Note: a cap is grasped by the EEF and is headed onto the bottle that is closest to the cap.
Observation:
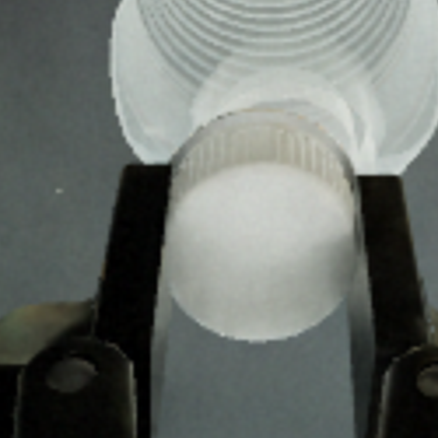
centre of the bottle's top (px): [284, 168]
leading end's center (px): [259, 198]
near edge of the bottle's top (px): [283, 97]
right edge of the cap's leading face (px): [359, 195]
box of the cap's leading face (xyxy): [159, 106, 359, 287]
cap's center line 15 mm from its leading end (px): [260, 251]
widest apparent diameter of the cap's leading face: 200 px
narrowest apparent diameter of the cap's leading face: 180 px
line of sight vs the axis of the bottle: 24 degrees
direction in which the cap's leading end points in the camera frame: [-0.09, -0.29, 0.95]
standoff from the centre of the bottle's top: 15 mm
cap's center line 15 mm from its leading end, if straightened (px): [259, 248]
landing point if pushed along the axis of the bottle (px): [260, 156]
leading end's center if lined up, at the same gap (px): [285, 211]

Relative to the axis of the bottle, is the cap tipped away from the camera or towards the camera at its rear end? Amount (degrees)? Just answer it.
away, 2 degrees

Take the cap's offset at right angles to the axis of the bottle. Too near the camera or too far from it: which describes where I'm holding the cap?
Too near the camera.

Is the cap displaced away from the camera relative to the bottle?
No

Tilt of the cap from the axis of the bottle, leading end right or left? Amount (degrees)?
left, 1 degree

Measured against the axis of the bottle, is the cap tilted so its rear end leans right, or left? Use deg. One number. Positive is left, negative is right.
-1
